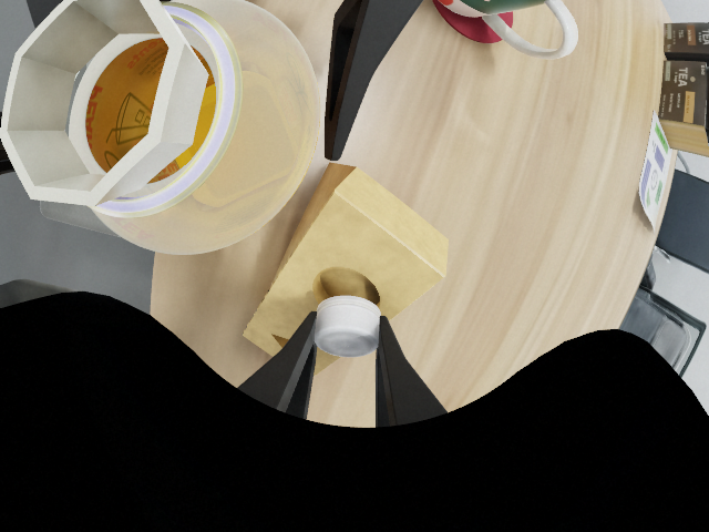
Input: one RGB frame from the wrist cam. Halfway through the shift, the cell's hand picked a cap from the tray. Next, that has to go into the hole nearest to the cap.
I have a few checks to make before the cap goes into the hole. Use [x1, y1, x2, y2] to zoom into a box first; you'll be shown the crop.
[270, 240, 420, 390]
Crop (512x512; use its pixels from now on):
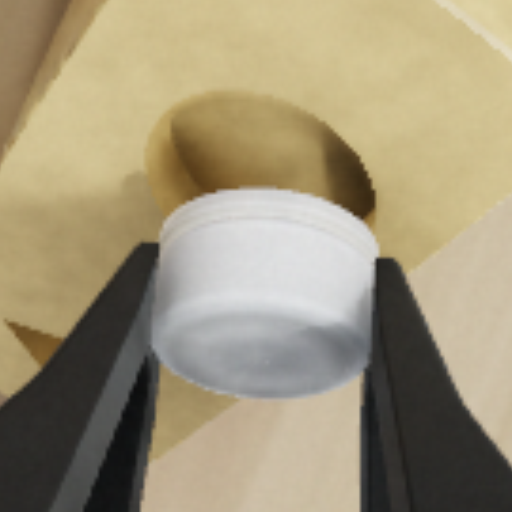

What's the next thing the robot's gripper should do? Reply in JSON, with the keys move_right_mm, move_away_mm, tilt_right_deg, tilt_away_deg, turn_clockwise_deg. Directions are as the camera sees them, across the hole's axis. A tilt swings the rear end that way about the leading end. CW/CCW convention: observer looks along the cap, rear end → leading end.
{"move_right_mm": -4.9, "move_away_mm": -2.8, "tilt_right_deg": -16, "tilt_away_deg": -8, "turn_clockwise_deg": 0}

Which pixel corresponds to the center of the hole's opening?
x=257, y=191

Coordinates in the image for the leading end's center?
x=268, y=252

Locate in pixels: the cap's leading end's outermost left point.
x=160, y=230

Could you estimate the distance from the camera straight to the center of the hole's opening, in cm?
14.5 cm

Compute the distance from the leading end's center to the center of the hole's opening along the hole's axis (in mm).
7.1 mm

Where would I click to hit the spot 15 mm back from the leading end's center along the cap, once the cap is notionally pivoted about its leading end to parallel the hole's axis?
x=232, y=332

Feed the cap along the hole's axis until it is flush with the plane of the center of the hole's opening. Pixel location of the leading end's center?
x=283, y=218

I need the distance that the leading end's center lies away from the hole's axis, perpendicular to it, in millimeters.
5.7 mm
